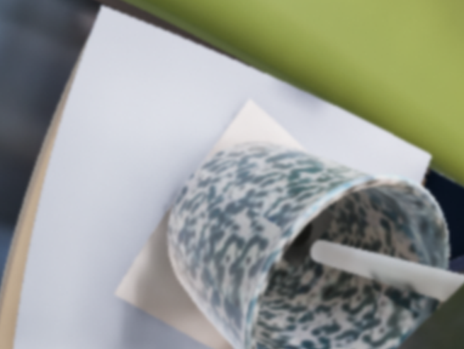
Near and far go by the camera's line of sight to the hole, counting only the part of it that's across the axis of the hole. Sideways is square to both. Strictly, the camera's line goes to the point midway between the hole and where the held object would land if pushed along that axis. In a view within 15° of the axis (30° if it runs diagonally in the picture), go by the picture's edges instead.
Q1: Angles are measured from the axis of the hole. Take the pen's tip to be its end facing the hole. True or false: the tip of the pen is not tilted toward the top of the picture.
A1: True

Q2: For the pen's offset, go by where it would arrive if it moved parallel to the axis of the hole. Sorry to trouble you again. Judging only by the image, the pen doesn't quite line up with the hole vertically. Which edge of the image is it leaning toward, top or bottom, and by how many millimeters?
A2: Bottom, 2.6 mm

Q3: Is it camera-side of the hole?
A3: No.

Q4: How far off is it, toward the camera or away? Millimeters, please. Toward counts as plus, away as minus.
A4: -7.8 mm

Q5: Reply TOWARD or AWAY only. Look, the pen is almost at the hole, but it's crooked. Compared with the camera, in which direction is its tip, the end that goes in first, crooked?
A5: AWAY
